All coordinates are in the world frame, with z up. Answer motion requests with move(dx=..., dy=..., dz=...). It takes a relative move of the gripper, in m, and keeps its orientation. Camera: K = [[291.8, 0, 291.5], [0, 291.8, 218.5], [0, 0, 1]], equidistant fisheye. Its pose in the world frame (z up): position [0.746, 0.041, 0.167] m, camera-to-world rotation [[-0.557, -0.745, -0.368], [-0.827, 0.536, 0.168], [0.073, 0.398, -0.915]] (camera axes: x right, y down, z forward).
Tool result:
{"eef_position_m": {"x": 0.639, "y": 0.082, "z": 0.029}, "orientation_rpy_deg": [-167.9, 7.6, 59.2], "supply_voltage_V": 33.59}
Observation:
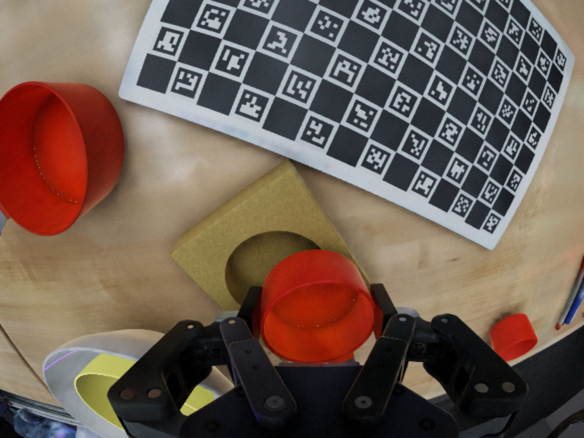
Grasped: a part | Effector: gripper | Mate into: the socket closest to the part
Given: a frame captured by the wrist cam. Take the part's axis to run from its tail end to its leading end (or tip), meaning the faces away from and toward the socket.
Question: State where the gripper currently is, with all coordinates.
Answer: {"x": 0.639, "y": 0.082, "z": 0.029}
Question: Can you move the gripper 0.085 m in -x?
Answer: move(dx=-0.085, dy=0.000, dz=0.000)
